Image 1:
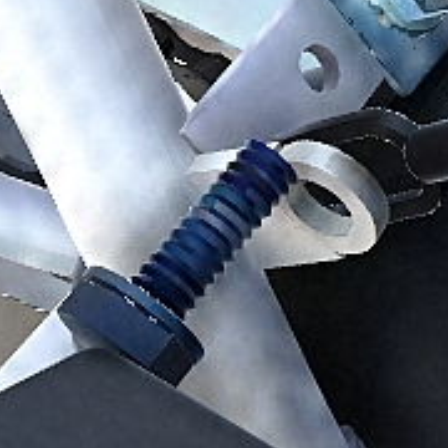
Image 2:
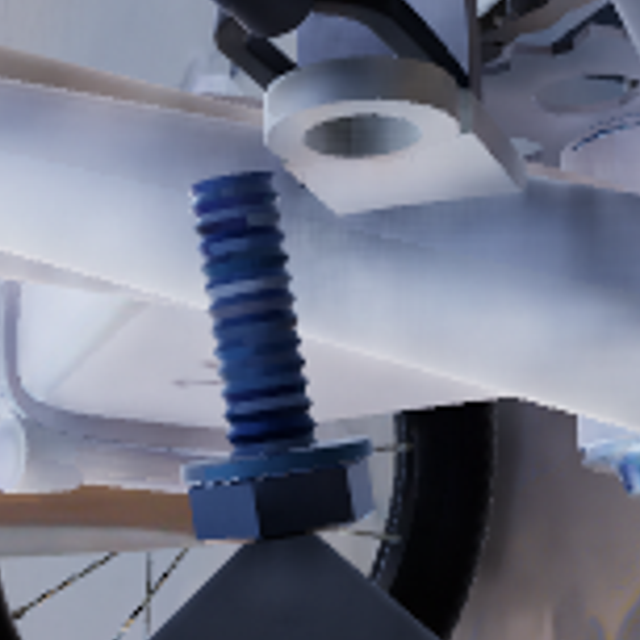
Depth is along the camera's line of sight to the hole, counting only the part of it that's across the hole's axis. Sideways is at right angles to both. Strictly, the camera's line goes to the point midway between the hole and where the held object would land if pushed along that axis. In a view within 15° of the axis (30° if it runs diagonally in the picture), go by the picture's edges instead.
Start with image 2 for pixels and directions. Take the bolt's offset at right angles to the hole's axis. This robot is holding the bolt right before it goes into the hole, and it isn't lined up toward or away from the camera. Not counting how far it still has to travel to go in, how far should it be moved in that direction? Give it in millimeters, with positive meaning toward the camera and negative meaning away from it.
+0.6 mm
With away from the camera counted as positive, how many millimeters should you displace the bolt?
-0.6 mm
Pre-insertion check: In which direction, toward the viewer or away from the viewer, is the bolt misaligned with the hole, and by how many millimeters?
Away from the viewer, 0.6 mm
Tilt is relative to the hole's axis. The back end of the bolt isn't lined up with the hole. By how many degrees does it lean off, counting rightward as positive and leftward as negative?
+9°
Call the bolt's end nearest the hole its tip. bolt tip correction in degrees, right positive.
9
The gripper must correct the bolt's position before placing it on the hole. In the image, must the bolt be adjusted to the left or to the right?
To the right
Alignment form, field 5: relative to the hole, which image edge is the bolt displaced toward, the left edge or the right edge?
Left edge
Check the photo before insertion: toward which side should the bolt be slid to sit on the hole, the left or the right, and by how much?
The right, 8.1 mm
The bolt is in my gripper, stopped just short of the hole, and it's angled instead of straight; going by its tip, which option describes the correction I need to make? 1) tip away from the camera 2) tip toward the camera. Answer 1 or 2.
1
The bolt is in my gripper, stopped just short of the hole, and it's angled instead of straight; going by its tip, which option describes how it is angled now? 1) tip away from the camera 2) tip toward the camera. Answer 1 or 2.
2
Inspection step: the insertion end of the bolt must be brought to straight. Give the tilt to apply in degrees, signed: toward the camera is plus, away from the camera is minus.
-11°
